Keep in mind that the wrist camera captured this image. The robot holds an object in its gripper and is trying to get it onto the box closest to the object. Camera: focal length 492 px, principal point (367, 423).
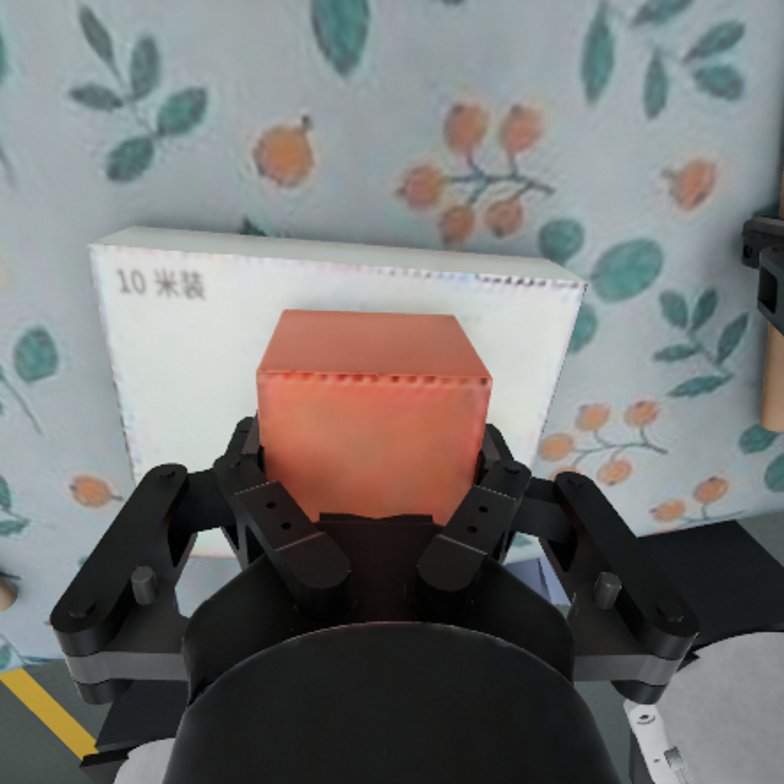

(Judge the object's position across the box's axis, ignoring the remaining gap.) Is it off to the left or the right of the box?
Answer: right

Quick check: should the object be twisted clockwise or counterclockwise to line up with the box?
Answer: clockwise

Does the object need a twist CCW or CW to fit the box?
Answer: It needs a 2.2° twist CW.

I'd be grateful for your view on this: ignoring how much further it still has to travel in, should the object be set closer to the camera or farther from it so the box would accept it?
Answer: farther

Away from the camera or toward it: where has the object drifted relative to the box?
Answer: Toward it

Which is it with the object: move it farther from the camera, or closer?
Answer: Move it farther from the camera, 30 mm.
